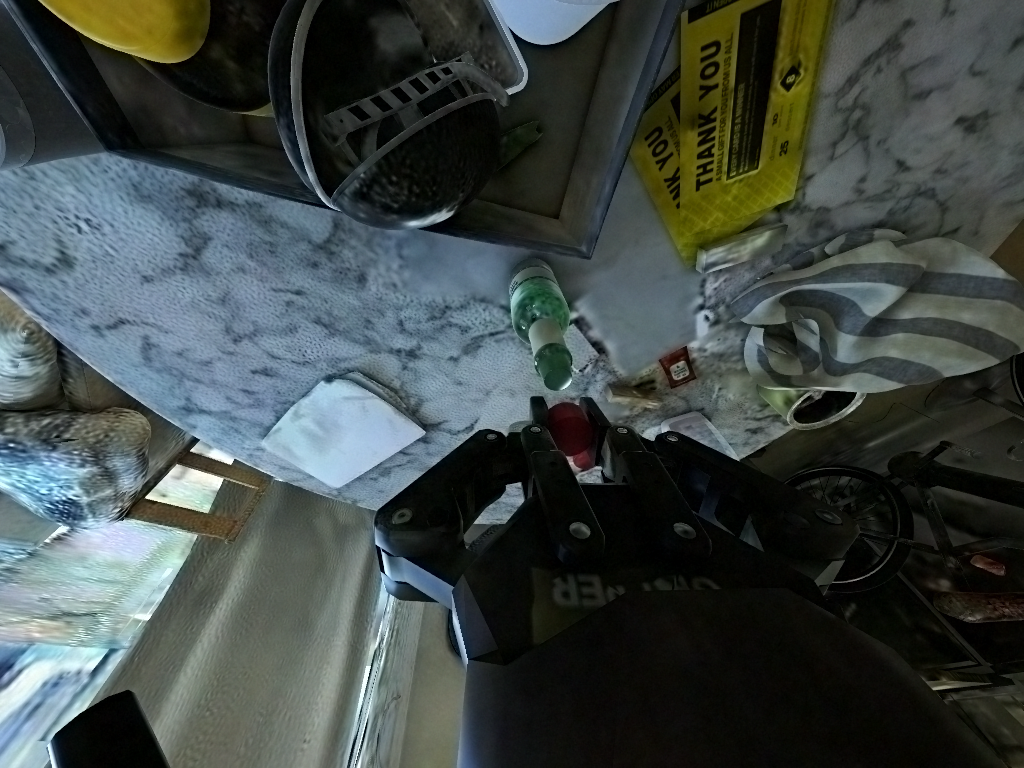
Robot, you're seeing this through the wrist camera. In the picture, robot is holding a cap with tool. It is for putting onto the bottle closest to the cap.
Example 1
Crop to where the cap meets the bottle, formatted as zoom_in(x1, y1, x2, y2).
zoom_in(490, 340, 610, 460)
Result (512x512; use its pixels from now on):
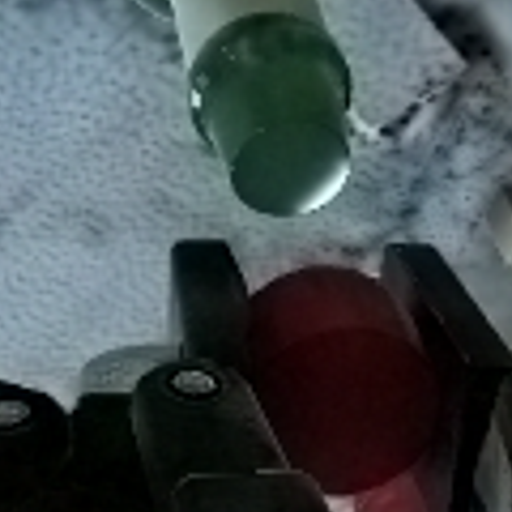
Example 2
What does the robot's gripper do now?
Swing the cap's tail end 13° further from the camera, pivoting on its leading end. Move the cap 2 mm to the right. Then slide it straight on.
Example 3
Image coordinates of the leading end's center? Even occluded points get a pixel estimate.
(318, 346)
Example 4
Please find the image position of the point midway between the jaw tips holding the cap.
(297, 306)
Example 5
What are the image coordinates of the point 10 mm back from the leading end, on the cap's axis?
(332, 392)
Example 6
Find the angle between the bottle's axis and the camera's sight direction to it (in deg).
39°
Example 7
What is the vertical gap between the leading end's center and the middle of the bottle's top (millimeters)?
34 mm
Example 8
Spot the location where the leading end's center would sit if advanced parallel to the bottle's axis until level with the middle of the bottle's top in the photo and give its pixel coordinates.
(274, 176)
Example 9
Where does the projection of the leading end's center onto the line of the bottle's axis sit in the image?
(336, 340)
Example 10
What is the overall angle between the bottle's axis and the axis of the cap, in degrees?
13°
